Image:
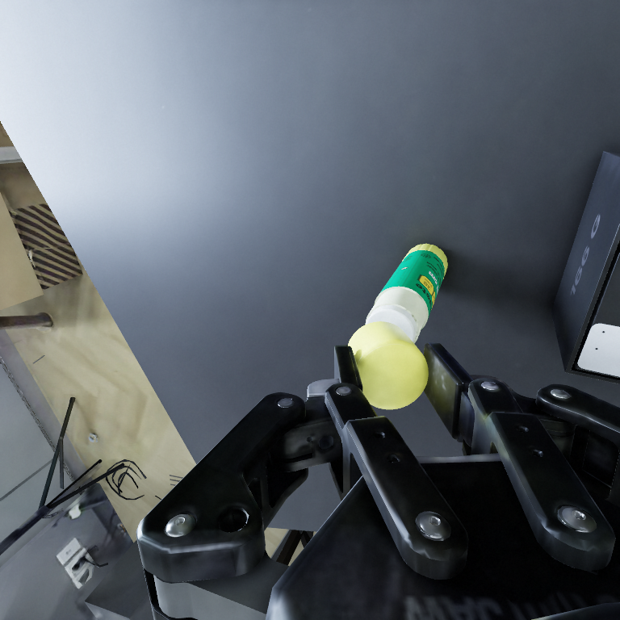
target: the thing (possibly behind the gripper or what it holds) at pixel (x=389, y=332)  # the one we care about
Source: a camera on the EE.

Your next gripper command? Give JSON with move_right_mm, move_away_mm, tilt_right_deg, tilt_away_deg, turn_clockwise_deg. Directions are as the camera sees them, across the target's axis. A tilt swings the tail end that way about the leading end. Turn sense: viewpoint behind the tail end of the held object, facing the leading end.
{"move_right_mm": -0.2, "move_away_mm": -5.5, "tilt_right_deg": -18, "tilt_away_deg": 21, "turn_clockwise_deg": 0}
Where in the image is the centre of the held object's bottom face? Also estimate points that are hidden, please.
[379, 352]
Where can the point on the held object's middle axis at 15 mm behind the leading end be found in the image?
[385, 364]
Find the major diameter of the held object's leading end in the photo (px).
65
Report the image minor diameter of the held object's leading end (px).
61
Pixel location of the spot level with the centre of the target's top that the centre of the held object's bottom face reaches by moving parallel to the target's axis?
[385, 341]
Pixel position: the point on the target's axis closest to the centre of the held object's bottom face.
[383, 343]
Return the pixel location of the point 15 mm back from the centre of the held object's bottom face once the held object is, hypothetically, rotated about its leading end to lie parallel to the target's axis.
[370, 369]
